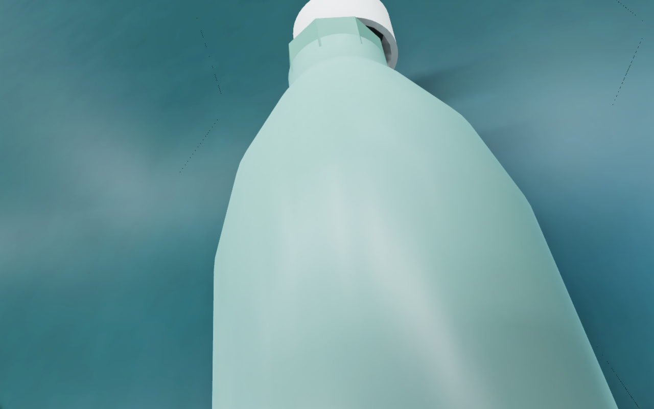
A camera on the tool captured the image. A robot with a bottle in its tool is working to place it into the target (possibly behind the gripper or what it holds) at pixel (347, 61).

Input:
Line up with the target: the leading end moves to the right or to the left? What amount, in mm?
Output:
Right, 3.4 mm
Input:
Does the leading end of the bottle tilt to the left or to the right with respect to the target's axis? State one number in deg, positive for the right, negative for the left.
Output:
-1
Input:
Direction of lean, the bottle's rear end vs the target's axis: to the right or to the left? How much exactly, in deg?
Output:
Right, 1°
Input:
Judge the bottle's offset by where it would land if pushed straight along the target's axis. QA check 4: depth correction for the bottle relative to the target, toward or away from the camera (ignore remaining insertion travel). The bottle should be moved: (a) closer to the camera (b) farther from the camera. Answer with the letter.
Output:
b
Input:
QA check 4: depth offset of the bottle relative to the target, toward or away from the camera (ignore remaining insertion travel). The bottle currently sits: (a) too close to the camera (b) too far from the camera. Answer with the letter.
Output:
a
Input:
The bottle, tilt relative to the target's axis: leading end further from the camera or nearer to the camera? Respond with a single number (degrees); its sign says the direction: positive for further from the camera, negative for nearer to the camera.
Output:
2
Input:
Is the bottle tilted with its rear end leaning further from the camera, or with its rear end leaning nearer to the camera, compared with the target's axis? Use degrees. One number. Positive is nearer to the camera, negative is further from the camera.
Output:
2
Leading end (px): [334, 56]
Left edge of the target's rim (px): [303, 69]
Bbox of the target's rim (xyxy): [302, 23, 391, 94]
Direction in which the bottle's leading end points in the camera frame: [-0.11, -0.78, 0.61]
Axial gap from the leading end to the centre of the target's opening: 14.8 mm
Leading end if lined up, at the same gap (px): [354, 95]
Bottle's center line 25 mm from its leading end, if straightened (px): [346, 126]
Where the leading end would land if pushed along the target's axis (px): [328, 21]
